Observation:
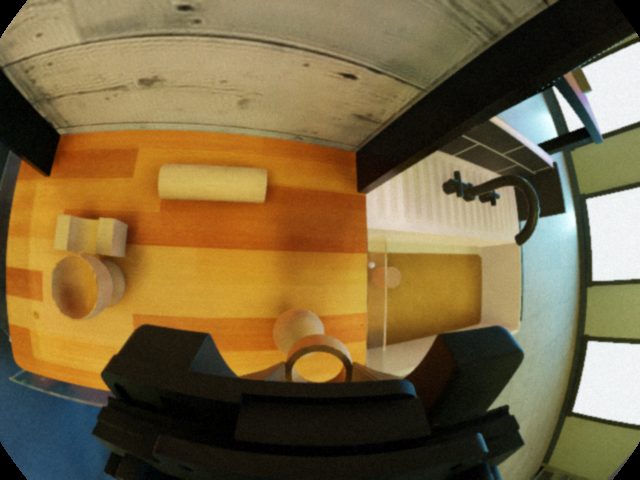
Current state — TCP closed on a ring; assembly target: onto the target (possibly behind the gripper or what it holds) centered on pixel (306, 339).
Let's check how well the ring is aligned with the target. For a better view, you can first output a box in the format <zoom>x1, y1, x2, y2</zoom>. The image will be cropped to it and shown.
<zoom>260, 300, 370, 410</zoom>
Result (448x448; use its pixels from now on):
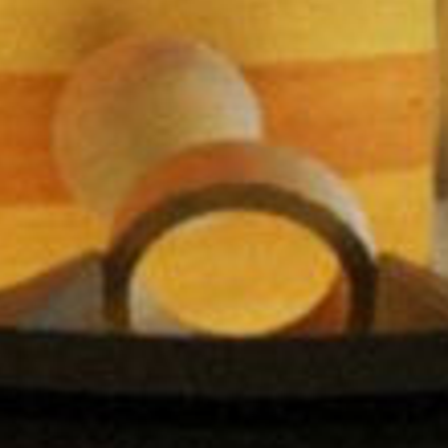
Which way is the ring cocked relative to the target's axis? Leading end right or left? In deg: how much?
Right, 19.4°
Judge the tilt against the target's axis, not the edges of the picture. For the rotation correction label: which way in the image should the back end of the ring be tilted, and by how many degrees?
Right, 19.4°
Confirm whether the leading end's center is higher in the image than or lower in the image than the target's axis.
Lower
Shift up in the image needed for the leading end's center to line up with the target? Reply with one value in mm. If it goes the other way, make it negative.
8.7
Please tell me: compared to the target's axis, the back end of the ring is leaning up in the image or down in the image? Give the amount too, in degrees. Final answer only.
Down, 9.6°
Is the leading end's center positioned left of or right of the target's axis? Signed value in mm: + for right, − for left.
0.2
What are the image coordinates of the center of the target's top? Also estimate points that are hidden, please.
(188, 161)
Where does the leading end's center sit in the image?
(238, 253)
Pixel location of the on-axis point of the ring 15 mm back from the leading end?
(239, 303)
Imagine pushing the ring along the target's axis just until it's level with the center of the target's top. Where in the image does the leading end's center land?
(189, 207)
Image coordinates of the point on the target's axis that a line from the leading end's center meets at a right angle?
(237, 202)
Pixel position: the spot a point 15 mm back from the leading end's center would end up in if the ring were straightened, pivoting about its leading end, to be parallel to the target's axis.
(274, 286)
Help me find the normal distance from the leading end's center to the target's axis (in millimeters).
8.7 mm
